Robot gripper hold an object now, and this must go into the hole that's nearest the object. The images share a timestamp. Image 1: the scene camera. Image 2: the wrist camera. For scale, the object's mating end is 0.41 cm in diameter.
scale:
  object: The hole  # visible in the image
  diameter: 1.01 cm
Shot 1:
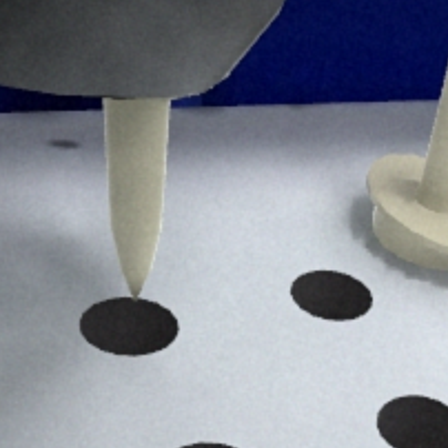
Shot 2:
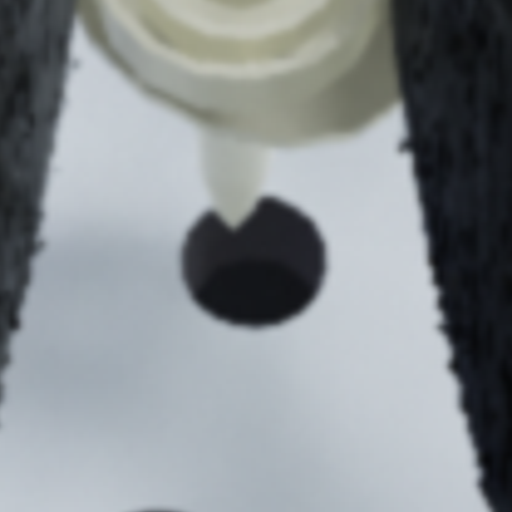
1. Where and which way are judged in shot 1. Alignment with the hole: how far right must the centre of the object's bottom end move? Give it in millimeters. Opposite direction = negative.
-1
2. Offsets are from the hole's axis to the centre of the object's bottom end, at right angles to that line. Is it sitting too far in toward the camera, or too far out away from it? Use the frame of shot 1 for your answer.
Too far out away from it
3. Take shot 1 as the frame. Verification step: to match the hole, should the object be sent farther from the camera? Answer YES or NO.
NO
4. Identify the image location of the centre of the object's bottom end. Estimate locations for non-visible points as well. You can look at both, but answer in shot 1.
(135, 302)
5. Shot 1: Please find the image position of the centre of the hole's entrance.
(130, 325)
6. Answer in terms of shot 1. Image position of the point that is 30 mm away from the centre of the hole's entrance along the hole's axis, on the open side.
(125, 81)
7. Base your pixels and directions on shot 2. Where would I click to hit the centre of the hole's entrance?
(254, 260)
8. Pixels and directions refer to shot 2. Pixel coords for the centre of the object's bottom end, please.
(232, 229)
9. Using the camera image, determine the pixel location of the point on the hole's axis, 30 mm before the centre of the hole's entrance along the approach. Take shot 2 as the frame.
(252, 56)
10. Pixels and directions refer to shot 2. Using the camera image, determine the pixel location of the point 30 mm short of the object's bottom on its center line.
(238, 16)
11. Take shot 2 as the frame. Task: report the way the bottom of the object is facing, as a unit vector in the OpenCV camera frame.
[-0.02, 0.40, 0.92]
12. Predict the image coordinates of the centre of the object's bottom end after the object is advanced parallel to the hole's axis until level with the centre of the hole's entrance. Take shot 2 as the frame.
(233, 239)
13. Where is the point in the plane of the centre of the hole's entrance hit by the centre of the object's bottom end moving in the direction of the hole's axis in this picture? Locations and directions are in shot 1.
(135, 314)
